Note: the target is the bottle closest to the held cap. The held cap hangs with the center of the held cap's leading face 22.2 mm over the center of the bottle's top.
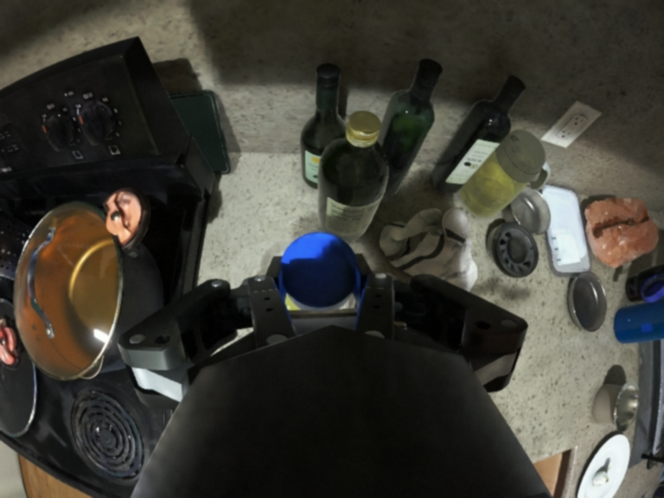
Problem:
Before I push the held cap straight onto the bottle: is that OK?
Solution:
Not yet. Tilt the held cap's top 4° toward the bottom of the picture, pivoting on its lower end. Shift the held cap 23.4 mm to the left and 14.7 mm toward the top of the picture. Then guide it straight on.
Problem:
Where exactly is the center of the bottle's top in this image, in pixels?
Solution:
(285, 265)
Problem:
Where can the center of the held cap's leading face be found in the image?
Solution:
(319, 280)
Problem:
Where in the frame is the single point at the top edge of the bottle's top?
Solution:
(286, 240)
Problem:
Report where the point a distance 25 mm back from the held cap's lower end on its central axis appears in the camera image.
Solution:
(319, 268)
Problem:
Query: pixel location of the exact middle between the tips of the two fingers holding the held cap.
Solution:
(318, 269)
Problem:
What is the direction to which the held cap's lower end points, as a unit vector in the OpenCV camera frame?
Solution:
[-0.04, 0.36, 0.93]
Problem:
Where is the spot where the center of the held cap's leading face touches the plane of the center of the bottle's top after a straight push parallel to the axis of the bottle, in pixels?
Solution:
(319, 287)
